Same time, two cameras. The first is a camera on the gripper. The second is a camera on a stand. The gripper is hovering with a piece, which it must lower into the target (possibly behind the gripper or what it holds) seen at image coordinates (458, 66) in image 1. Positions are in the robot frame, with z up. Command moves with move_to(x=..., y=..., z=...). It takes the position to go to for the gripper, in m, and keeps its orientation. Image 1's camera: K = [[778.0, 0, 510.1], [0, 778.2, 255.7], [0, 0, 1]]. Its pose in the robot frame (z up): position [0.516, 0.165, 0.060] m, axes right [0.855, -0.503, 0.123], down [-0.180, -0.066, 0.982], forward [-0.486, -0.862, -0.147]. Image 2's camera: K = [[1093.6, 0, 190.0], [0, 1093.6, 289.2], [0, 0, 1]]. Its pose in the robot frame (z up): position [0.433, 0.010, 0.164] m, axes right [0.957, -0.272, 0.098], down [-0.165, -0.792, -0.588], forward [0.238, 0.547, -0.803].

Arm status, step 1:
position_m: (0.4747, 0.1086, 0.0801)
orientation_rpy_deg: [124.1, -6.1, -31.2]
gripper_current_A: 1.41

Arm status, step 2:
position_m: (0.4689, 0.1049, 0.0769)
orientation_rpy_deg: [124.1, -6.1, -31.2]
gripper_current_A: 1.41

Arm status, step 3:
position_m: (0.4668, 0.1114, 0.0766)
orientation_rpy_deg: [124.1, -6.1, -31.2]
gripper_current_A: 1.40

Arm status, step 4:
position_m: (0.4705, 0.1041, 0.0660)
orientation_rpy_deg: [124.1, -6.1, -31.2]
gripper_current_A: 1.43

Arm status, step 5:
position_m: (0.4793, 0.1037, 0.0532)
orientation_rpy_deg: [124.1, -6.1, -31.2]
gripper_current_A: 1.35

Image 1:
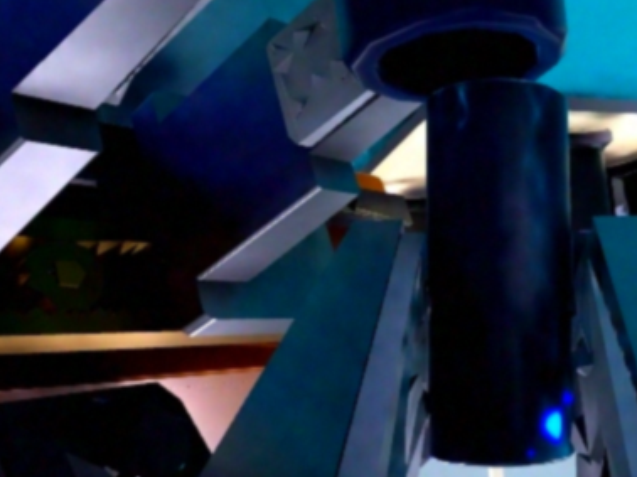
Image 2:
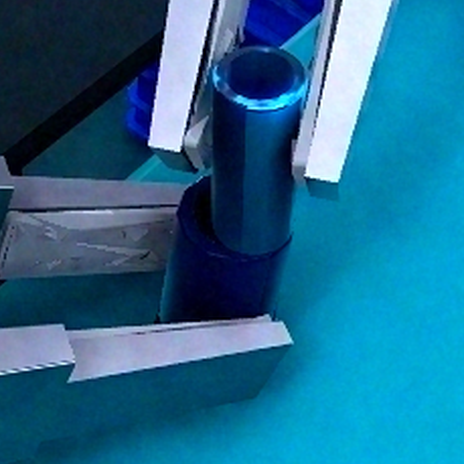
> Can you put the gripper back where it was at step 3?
move_to(x=0.4668, y=0.1114, z=0.0766)
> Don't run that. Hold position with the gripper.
move_to(x=0.4793, y=0.1037, z=0.0532)
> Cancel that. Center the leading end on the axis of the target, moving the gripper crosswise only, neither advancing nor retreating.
move_to(x=0.4784, y=0.1080, z=0.0532)
